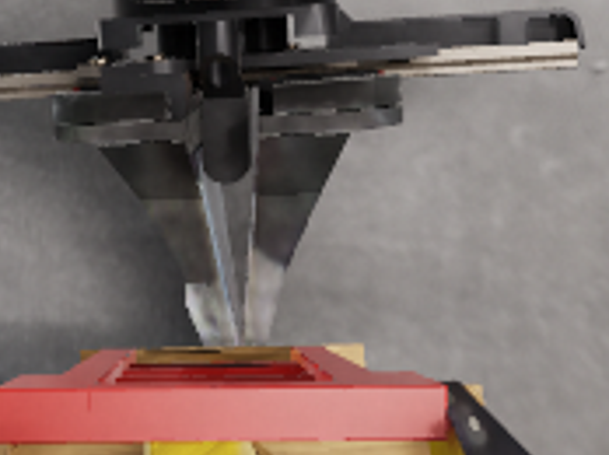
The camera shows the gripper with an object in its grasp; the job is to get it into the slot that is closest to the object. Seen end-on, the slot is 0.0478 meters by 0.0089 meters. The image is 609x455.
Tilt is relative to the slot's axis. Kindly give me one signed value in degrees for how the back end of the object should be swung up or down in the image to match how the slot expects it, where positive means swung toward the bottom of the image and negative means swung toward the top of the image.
-15°

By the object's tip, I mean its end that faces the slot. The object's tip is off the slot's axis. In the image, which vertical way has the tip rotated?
Up

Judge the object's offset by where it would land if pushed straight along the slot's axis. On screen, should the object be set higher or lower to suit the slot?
lower

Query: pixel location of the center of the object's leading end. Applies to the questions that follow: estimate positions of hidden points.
(212, 363)

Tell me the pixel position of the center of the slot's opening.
(219, 379)

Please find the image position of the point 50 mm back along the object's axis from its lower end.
(214, 382)

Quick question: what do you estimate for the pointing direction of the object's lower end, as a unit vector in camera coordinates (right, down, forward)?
[0.07, 0.06, 1.00]

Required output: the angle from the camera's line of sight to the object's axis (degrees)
4 degrees

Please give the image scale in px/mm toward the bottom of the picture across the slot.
4.6

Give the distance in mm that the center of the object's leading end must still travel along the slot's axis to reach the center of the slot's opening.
Unclear when looking along the axis: roughly 0 to 23 mm. A side view would settle it.

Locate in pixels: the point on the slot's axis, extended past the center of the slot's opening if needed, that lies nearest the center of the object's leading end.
(215, 371)

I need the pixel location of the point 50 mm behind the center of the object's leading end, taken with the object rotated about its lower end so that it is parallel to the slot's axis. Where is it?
(185, 304)

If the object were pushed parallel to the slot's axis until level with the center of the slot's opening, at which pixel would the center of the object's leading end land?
(216, 371)
